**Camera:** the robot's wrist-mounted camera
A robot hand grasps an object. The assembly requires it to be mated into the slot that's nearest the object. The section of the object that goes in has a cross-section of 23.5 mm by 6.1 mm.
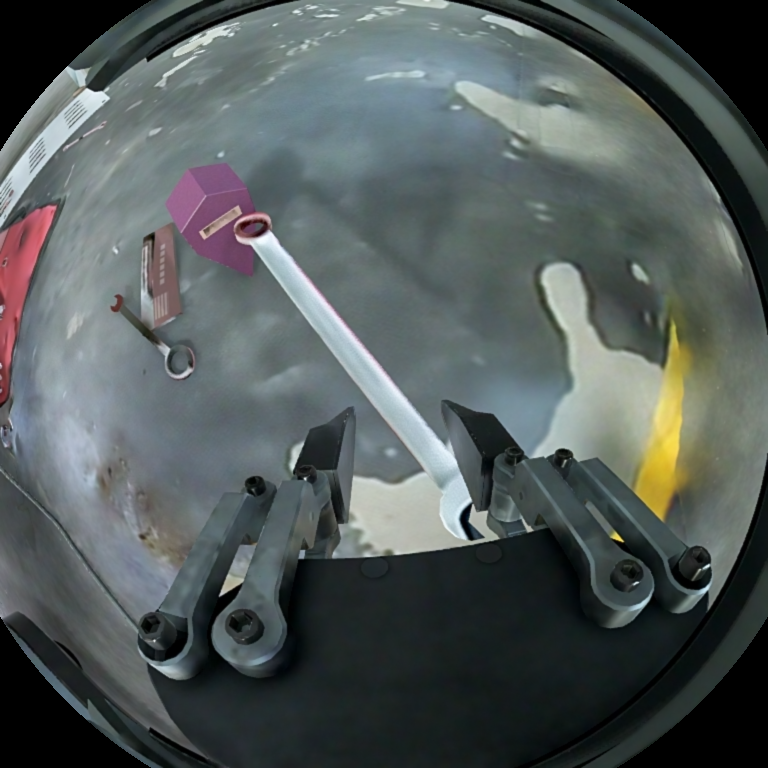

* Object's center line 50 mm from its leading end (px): (281, 263)
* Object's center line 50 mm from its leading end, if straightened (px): (285, 270)
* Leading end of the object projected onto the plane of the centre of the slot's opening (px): (237, 208)
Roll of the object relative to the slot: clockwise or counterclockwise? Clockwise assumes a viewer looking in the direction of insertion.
Clockwise
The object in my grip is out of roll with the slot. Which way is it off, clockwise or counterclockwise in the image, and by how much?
Clockwise, by 7°.
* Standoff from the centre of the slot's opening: 12 mm
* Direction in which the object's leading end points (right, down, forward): [-0.62, -0.77, 0.17]
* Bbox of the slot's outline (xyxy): [202, 208, 238, 236]
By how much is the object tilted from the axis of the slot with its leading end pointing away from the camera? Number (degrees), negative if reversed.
+9
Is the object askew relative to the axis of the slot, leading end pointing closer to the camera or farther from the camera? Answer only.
Farther
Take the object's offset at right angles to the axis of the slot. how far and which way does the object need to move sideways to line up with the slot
14 mm left
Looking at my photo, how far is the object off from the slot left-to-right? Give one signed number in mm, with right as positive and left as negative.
+14 mm
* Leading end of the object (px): (245, 218)
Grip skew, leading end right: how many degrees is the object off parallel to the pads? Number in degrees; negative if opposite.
-34
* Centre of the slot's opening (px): (220, 222)
